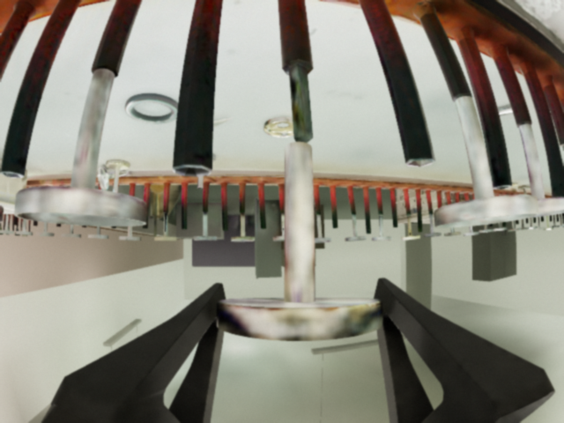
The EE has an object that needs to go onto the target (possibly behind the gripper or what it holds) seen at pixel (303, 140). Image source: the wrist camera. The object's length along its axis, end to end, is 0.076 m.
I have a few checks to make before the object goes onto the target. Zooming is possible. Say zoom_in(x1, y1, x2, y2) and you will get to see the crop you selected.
zoom_in(240, 130, 340, 230)
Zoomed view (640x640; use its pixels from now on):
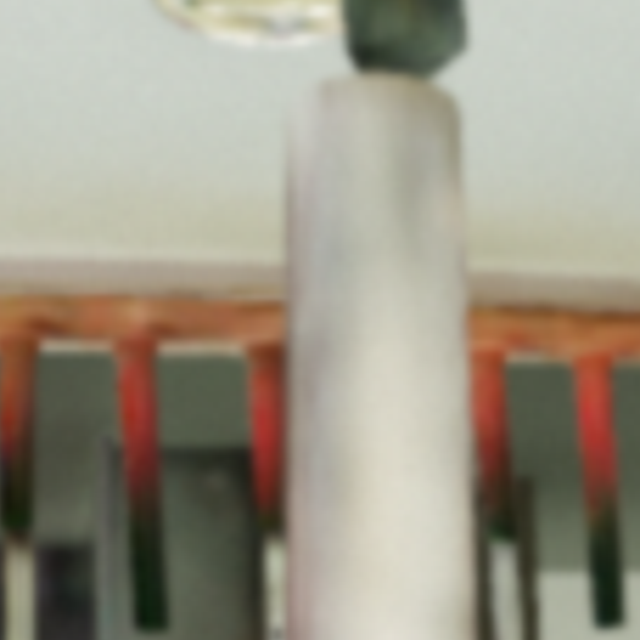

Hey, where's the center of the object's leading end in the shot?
[372, 115]

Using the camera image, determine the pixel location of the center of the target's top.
[406, 61]

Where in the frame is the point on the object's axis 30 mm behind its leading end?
[379, 527]

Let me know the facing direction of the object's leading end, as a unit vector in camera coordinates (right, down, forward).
[0.00, -0.97, 0.26]

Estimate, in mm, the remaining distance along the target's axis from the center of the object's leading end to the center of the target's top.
4.7 mm

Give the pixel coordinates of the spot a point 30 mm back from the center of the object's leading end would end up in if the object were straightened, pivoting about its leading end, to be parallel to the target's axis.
[383, 539]

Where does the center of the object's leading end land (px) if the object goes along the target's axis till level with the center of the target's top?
[370, 53]

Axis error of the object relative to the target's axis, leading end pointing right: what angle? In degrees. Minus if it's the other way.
0

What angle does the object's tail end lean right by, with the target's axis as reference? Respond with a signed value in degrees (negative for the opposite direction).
0

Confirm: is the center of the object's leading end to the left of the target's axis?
Yes

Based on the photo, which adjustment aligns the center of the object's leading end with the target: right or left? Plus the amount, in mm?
Right, 2.6 mm

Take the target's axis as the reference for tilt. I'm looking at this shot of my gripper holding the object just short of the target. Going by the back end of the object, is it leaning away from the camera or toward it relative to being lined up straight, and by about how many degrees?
Toward the camera, 8°

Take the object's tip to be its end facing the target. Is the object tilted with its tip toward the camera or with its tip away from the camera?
It's tilted 8° with its tip away from the camera.

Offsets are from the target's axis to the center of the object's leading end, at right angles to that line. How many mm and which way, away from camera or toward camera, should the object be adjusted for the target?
1.7 mm away from the camera.
